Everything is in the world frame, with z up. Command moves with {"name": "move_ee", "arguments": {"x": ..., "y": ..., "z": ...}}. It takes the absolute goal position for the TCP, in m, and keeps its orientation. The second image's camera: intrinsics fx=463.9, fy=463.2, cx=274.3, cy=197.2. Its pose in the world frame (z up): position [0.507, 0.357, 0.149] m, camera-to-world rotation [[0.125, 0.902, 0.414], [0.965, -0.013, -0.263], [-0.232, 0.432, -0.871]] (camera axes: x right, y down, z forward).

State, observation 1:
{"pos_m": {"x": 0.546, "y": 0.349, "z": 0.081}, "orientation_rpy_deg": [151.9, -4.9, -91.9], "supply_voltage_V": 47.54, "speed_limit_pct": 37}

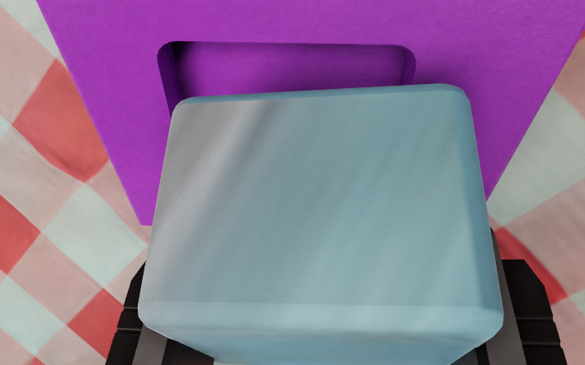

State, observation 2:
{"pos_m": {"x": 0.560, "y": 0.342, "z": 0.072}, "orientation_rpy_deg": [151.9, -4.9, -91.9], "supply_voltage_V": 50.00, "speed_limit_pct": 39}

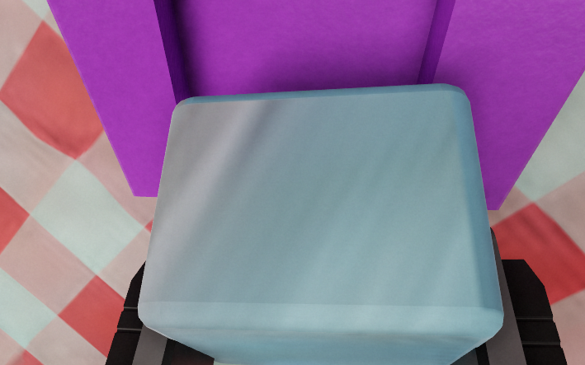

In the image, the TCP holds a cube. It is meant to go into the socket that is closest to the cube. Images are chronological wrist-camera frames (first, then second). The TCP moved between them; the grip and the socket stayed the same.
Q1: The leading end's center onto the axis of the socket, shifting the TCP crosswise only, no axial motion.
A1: {"name": "move_ee", "arguments": {"x": 0.548, "y": 0.339, "z": 0.078}}
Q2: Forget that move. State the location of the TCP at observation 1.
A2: {"x": 0.546, "y": 0.349, "z": 0.081}
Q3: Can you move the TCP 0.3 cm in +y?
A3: {"name": "move_ee", "arguments": {"x": 0.560, "y": 0.345, "z": 0.072}}
